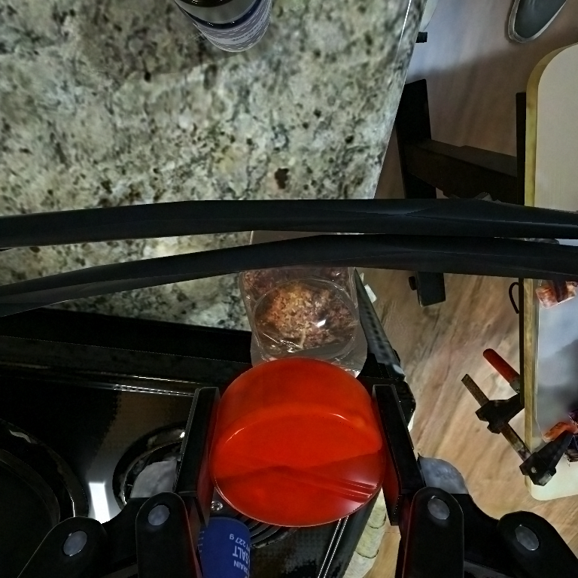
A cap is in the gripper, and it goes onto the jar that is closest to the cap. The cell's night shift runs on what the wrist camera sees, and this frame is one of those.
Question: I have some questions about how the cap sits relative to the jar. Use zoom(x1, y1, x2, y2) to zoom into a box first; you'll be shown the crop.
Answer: zoom(120, 180, 440, 500)
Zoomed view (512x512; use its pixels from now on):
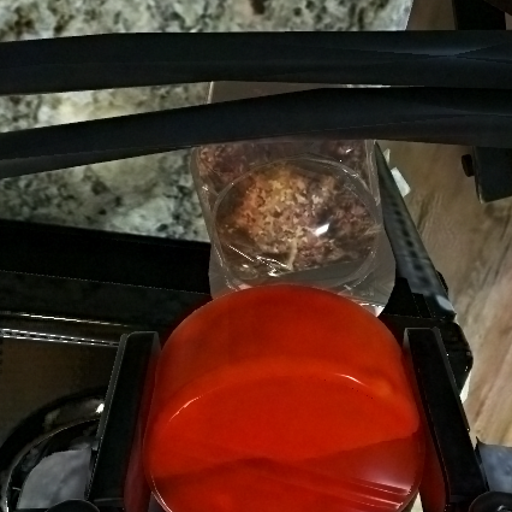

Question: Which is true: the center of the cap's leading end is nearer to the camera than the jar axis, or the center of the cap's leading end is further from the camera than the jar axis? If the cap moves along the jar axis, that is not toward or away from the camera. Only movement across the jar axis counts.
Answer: Further

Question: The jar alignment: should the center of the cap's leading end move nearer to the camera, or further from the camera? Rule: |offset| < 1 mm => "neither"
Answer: Nearer
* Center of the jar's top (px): (301, 279)
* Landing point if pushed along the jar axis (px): (277, 296)

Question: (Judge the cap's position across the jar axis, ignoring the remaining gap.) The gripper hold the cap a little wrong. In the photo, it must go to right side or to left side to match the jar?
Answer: Right side

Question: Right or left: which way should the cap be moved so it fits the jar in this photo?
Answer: right
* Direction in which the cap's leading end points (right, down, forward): [-0.01, -0.45, 0.89]
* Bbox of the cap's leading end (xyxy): [156, 282, 405, 468]
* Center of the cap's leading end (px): (281, 384)
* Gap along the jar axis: 31.0 mm
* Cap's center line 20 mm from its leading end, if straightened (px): (285, 464)
